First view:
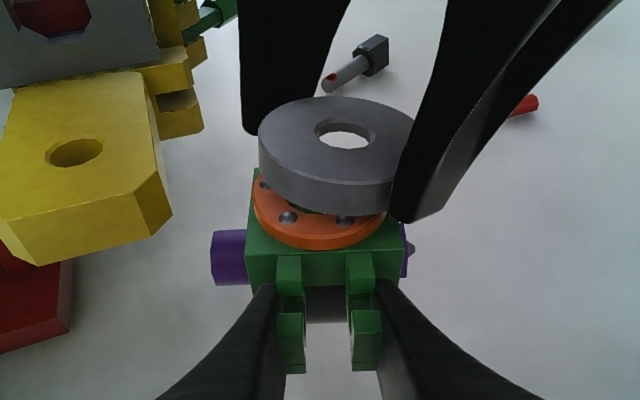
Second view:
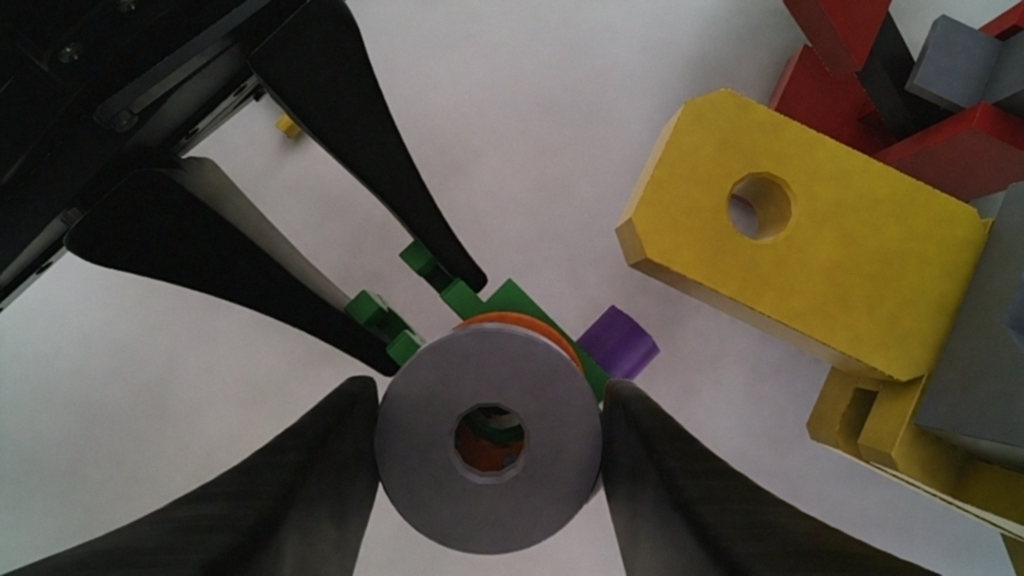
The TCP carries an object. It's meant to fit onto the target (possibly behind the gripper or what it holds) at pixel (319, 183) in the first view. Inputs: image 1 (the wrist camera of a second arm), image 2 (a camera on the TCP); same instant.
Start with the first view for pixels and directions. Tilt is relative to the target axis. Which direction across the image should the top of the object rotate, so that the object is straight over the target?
Left

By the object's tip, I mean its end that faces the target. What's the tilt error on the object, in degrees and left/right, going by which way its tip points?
6° left

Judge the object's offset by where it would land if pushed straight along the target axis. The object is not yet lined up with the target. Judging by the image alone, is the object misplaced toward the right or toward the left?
Toward the right

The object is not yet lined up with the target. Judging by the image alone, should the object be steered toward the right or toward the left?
Toward the left

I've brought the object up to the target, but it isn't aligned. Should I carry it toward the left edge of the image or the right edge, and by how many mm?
The left edge, 6 mm

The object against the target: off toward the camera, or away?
away

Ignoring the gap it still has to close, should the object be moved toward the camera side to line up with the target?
Yes

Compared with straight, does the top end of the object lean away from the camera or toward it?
away

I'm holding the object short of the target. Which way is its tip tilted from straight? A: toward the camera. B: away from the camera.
A
